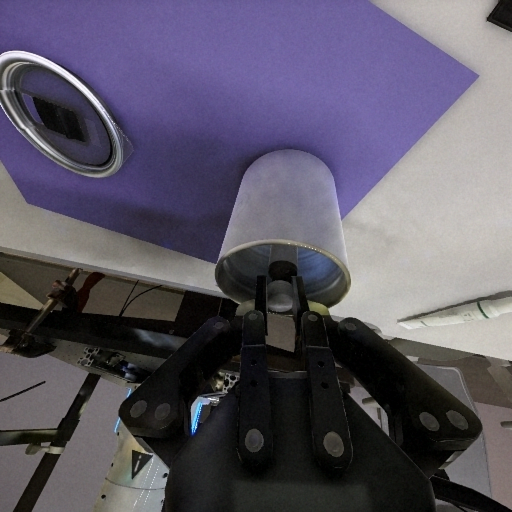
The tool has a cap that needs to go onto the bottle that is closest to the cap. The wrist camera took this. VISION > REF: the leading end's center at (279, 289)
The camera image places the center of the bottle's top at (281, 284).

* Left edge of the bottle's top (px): (271, 283)
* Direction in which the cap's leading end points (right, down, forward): [0.04, -0.64, 0.77]
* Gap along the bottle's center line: 5 mm
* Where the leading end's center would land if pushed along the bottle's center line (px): (279, 284)
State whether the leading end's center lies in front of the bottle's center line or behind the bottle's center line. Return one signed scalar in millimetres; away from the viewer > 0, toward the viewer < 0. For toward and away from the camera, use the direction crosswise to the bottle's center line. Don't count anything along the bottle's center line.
1
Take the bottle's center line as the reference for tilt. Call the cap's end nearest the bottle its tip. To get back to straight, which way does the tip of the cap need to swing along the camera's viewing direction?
Toward the camera
